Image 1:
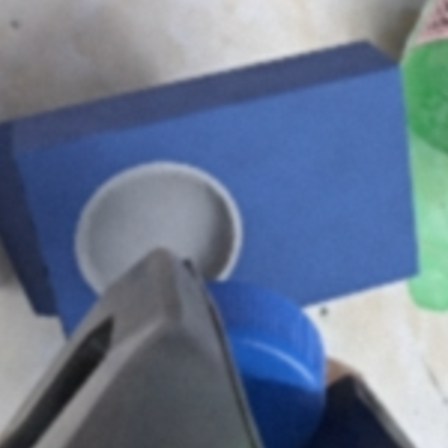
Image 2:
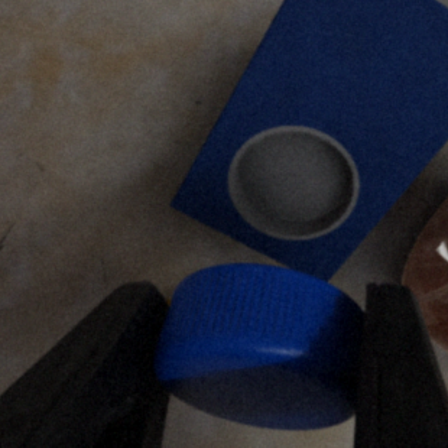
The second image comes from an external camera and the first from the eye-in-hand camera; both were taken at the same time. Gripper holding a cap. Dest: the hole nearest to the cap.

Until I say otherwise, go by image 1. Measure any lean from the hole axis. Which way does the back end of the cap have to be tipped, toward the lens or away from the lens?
Toward the lens
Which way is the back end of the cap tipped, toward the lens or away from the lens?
Away from the lens
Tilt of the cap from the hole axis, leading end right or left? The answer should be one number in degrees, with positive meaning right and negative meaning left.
17
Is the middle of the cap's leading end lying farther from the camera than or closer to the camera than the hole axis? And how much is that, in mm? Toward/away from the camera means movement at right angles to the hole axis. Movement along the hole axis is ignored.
2.4 mm closer
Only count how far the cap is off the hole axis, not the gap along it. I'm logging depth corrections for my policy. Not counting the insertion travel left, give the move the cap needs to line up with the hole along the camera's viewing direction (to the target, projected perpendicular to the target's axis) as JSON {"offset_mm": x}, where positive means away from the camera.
{"offset_mm": 2.4}
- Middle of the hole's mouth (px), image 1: (159, 241)
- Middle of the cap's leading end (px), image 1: (226, 358)
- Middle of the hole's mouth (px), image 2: (293, 186)
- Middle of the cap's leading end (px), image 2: (269, 318)
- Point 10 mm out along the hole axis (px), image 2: (290, 208)
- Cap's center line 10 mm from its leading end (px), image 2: (256, 388)
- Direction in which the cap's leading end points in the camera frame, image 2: [0.14, -0.68, 0.72]
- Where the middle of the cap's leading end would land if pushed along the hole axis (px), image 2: (290, 170)
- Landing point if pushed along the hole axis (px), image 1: (174, 224)
